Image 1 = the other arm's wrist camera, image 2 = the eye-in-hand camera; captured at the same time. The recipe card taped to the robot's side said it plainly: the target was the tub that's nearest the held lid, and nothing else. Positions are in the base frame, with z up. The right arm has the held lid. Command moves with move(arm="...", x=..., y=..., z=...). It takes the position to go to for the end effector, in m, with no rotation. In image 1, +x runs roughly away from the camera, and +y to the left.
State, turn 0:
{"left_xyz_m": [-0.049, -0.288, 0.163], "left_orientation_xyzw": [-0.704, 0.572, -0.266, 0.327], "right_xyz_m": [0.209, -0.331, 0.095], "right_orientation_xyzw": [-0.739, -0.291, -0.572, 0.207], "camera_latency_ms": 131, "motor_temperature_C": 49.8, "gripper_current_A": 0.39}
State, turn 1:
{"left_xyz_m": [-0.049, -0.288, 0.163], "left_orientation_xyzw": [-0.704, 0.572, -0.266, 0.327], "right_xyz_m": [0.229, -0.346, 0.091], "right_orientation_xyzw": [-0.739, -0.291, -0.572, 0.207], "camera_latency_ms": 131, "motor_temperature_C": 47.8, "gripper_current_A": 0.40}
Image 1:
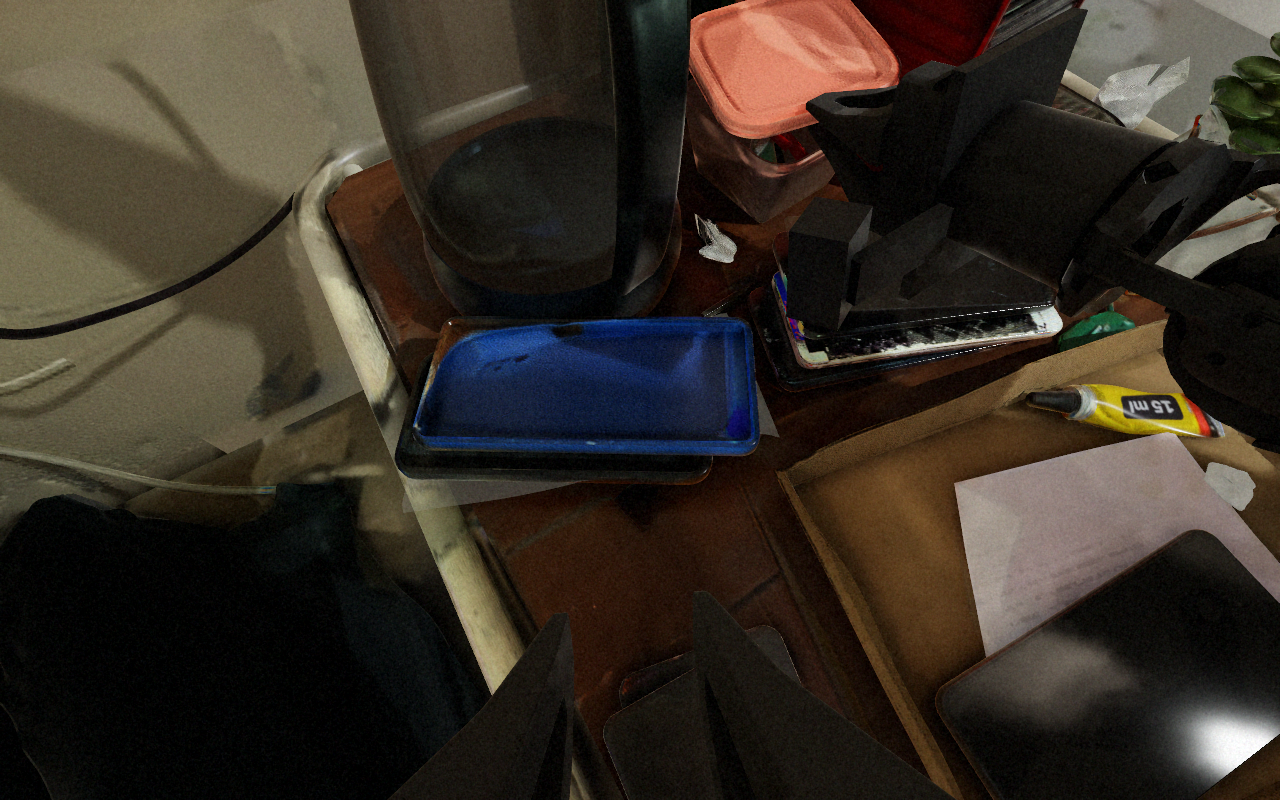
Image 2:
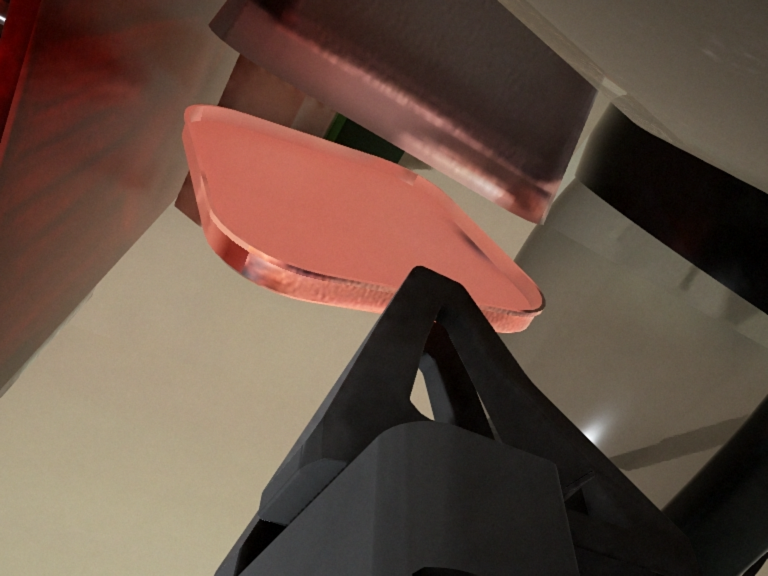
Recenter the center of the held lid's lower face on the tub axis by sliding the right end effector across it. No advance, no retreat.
move(arm="right", x=0.237, y=-0.348, z=0.091)
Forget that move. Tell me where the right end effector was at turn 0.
[0.209, -0.331, 0.095]
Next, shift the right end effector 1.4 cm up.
move(arm="right", x=0.229, y=-0.346, z=0.105)
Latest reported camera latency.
131 ms
